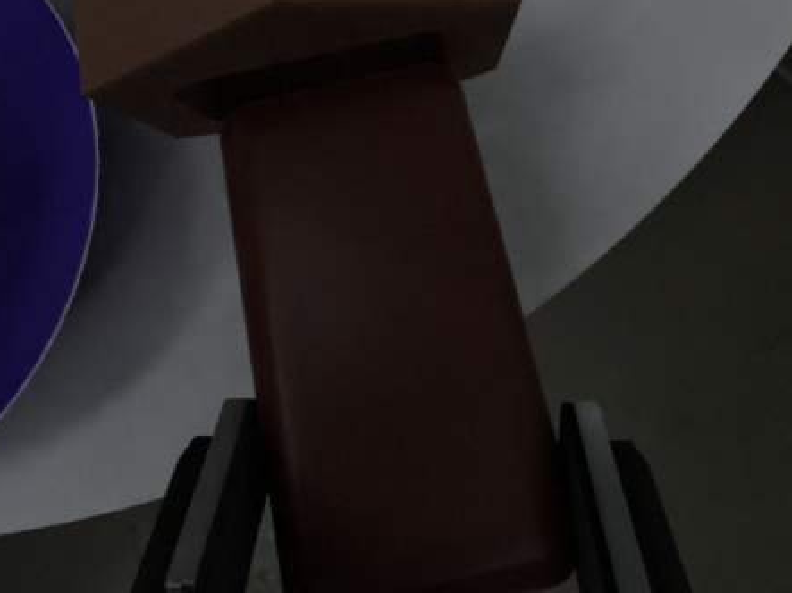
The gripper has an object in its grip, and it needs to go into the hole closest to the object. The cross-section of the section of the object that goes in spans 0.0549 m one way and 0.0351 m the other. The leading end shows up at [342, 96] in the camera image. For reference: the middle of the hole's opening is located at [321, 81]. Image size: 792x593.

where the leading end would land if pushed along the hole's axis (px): [339, 84]
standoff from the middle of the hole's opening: 3 mm

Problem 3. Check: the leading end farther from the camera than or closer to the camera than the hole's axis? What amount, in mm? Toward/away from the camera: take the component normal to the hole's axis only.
farther, 6 mm

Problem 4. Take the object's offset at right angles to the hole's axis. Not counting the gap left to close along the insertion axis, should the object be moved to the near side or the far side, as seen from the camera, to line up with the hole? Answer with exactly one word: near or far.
near

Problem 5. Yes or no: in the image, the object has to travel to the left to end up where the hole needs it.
Yes

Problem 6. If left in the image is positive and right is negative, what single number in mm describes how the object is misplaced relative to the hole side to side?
-4 mm
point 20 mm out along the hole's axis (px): [337, 167]
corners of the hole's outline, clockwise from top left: [160, 89], [452, 25], [447, 75], [219, 125]

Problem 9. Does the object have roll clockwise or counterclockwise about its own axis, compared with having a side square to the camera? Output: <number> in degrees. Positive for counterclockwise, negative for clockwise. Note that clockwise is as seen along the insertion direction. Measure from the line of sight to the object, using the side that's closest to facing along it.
5
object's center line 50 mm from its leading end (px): [385, 315]

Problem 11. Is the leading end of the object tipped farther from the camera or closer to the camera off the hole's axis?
farther

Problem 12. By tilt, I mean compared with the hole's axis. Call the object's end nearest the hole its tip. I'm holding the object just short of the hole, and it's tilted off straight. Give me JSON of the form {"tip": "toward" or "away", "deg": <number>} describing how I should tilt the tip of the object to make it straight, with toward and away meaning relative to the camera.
{"tip": "toward", "deg": 3}
